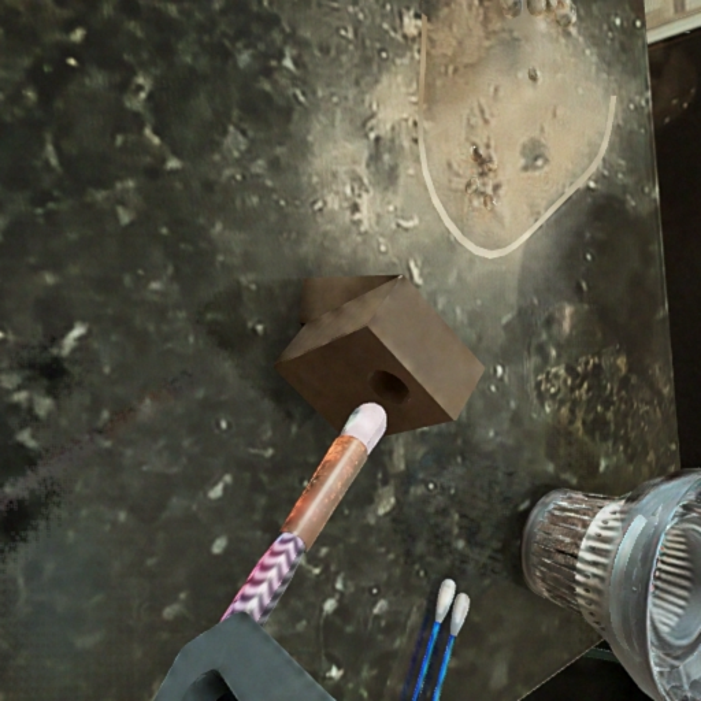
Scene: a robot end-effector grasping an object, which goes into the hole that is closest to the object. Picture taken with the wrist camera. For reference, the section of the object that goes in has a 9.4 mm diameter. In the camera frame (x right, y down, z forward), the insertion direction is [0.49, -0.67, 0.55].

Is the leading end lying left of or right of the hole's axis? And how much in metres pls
right, 0.0005 m
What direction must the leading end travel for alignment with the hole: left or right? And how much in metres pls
left, 0.0005 m
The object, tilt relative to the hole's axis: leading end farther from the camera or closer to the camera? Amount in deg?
farther, 11°
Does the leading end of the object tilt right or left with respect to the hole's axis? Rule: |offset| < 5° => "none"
none
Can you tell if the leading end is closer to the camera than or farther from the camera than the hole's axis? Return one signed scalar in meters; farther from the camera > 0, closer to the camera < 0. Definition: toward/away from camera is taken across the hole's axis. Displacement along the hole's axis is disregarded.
-0.0042
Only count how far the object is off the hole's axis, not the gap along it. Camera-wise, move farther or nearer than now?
Farther
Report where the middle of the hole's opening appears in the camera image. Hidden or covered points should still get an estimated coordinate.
(388, 387)
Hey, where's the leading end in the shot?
(377, 408)
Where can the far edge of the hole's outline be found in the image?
(381, 398)
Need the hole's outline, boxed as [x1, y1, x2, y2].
[367, 369, 410, 404]
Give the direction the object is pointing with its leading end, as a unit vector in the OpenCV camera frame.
[0.42, -0.58, 0.70]
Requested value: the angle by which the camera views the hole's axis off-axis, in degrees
57°
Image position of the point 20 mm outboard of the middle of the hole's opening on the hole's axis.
(353, 440)
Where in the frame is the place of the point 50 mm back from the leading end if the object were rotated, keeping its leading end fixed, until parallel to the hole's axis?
(273, 566)
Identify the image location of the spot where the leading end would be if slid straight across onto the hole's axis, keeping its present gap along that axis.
(371, 414)
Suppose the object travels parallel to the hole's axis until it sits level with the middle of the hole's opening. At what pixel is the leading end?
(394, 381)
